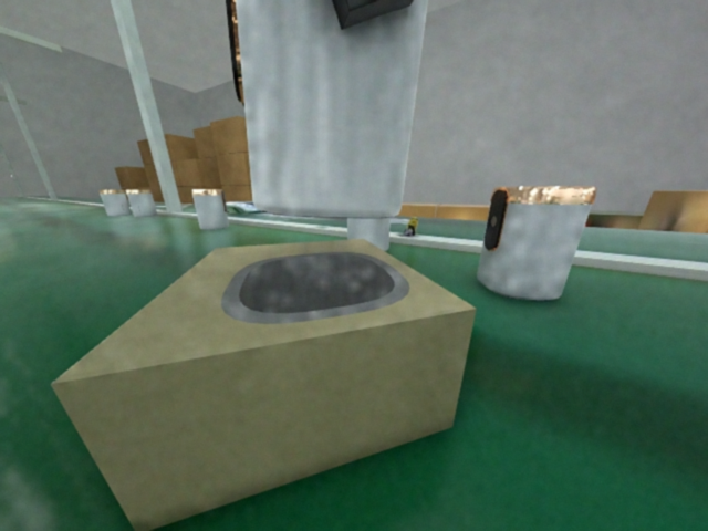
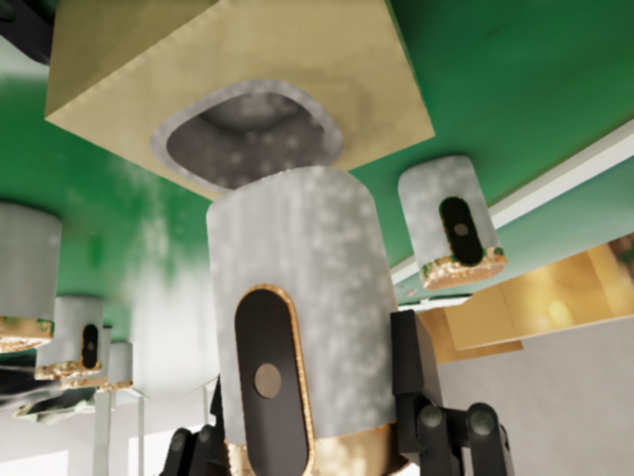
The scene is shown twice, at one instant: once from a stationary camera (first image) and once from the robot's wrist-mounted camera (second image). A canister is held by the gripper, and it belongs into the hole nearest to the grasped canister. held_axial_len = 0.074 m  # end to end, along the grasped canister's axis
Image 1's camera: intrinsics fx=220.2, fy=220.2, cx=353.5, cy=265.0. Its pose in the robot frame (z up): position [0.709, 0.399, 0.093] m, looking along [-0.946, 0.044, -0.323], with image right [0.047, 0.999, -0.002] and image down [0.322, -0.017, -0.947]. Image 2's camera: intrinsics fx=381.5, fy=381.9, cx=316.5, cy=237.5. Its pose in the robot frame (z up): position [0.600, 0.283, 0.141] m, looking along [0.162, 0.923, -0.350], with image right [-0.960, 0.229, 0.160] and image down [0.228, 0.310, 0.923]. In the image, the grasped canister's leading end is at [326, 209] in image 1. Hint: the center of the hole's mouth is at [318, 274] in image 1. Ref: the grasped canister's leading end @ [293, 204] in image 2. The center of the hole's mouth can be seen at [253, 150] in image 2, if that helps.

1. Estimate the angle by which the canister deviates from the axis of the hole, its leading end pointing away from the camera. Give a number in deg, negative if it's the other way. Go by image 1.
0.9

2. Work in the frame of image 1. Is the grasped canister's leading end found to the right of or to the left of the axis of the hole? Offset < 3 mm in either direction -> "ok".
Right

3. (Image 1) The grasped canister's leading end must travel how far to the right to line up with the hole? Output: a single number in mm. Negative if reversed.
-4.2

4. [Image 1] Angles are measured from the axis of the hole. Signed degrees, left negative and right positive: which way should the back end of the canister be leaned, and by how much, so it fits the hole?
-3.5°

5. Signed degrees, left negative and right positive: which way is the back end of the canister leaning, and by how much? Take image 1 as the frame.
+3.5°

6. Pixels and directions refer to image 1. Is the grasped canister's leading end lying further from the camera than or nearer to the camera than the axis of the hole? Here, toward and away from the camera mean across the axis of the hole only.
Further

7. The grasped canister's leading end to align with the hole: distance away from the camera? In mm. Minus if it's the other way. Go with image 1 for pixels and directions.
-9.7
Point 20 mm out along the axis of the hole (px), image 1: [315, 218]
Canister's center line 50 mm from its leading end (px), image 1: [330, 36]
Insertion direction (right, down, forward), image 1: [0.00, 0.95, 0.32]
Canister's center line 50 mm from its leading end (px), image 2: [318, 364]
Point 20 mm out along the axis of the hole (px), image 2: [259, 202]
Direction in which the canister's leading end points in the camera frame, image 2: [-0.16, -0.94, 0.29]
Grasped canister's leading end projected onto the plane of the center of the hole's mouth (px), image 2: [284, 147]
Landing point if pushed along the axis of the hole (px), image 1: [329, 265]
